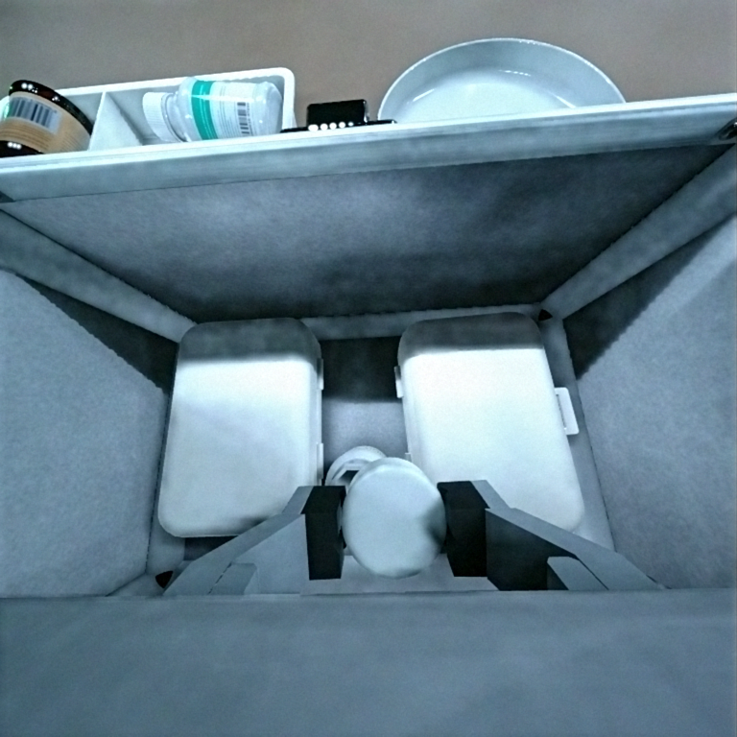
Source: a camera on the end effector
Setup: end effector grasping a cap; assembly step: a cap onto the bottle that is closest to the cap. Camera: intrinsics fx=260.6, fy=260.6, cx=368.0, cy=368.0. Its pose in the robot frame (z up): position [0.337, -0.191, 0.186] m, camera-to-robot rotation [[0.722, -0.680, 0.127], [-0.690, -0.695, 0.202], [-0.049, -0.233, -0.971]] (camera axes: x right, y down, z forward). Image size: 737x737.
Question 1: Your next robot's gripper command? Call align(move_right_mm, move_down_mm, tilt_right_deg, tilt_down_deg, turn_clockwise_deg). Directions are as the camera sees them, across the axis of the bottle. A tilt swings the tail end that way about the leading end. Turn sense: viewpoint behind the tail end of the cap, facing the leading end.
align(-13.0, 1.9, -2, -3, 0)
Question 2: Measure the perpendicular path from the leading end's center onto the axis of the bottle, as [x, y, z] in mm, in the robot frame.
[-10.7, 7.6, 0.0]
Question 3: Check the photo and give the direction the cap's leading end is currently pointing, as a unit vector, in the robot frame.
[0.01, 0.05, -1.00]
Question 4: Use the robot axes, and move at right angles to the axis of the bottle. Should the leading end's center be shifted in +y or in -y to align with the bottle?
+y
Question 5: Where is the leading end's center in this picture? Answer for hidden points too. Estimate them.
(390, 504)
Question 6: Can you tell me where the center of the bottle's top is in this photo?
(356, 496)
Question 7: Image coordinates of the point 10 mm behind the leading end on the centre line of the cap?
(393, 515)
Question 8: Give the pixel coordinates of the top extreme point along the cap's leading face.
(390, 457)
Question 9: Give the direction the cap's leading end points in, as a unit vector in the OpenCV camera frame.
[0.02, 0.19, 0.98]
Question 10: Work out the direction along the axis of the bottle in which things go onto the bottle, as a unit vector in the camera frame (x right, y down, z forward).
[0.05, 0.23, 0.97]
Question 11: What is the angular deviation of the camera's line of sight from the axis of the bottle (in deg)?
14°
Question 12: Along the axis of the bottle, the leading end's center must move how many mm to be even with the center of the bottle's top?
Unclear when looking along the axis: probably 13 to 25 mm. A side view would settle it.
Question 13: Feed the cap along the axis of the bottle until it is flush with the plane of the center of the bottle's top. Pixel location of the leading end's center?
(389, 492)
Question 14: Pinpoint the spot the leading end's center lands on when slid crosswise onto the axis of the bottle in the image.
(351, 509)
